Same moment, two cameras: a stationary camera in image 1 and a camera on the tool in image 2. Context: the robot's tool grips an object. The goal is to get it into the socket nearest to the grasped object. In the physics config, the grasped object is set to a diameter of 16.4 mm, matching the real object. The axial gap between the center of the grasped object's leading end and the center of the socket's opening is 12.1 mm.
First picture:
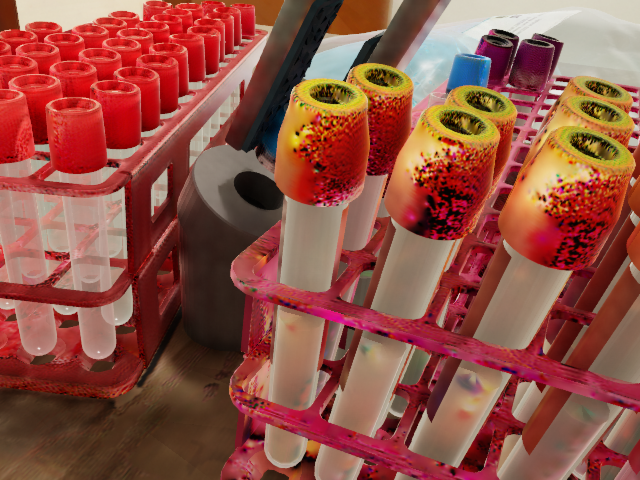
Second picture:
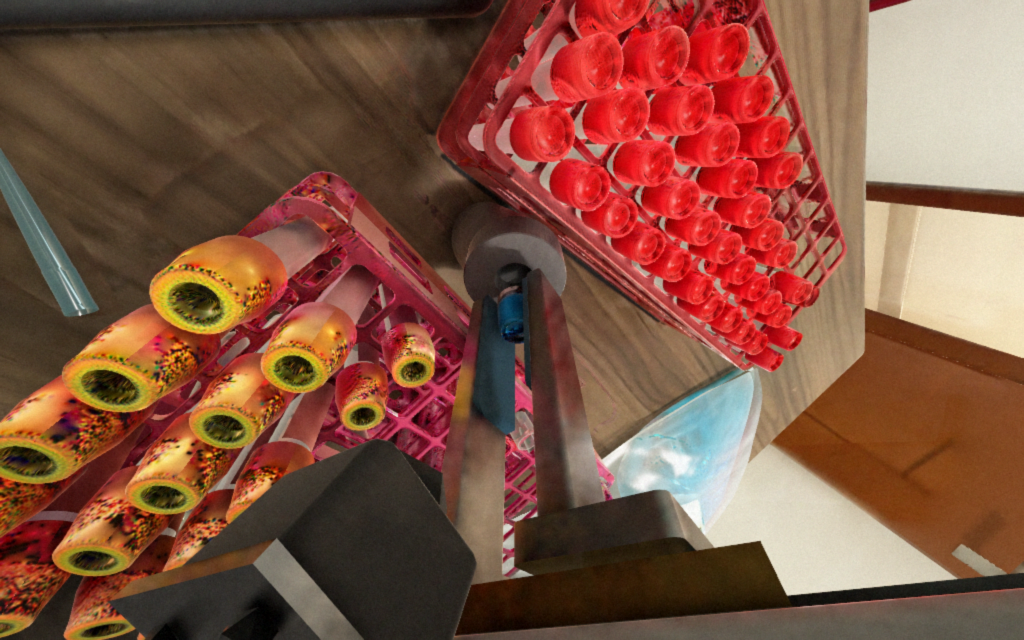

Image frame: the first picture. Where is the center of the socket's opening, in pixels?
(259, 190)
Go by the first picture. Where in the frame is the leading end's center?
(278, 161)
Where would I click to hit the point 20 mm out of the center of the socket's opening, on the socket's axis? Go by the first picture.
(284, 144)
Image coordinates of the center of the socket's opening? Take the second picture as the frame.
(514, 280)
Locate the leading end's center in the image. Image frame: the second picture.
(516, 300)
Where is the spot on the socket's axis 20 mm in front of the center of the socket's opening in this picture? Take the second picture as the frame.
(515, 308)
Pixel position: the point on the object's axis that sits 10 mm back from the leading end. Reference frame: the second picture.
(517, 316)
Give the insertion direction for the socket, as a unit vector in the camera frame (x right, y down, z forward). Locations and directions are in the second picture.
[0.00, -0.66, 0.75]
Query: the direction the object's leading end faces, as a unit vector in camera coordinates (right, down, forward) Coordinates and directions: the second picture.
[-0.03, -0.69, 0.72]
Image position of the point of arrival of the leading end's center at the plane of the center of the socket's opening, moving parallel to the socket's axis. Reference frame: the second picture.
(516, 283)
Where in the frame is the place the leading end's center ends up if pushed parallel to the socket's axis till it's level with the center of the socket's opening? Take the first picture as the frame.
(263, 188)
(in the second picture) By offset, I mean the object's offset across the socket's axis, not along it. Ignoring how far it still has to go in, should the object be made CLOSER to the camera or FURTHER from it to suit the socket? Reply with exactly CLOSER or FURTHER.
CLOSER
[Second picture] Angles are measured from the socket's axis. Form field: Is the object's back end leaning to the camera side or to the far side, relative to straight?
The back end leans 3° to the far side.
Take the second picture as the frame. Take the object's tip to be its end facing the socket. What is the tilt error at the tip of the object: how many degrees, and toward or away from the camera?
3° toward the camera
